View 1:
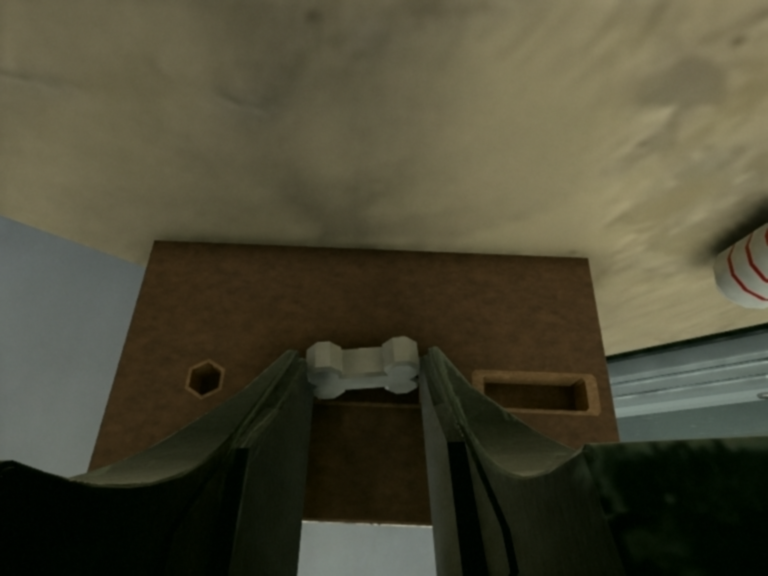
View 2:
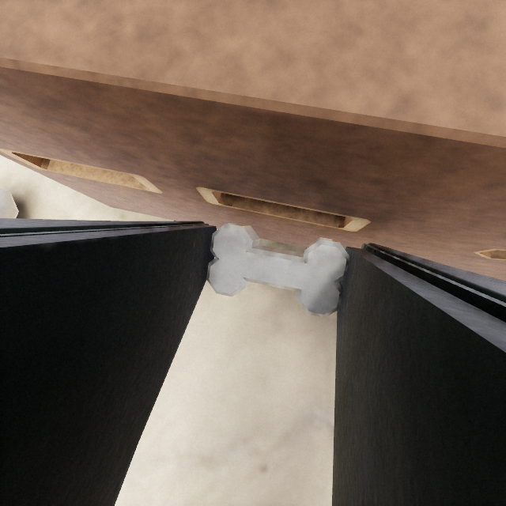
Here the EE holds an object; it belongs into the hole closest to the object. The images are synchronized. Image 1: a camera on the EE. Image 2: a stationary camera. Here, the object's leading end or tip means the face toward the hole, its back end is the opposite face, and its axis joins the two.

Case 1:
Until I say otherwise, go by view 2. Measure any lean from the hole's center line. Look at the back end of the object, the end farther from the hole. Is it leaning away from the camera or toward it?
Away
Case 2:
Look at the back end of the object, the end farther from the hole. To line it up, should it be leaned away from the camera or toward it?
Toward it
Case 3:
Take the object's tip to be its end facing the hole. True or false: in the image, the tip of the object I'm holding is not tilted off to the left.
False
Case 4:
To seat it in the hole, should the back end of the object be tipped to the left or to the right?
left
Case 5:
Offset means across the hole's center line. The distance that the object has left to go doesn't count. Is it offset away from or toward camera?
Toward
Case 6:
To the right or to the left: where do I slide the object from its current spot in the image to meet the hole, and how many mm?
To the left, 1.7 mm
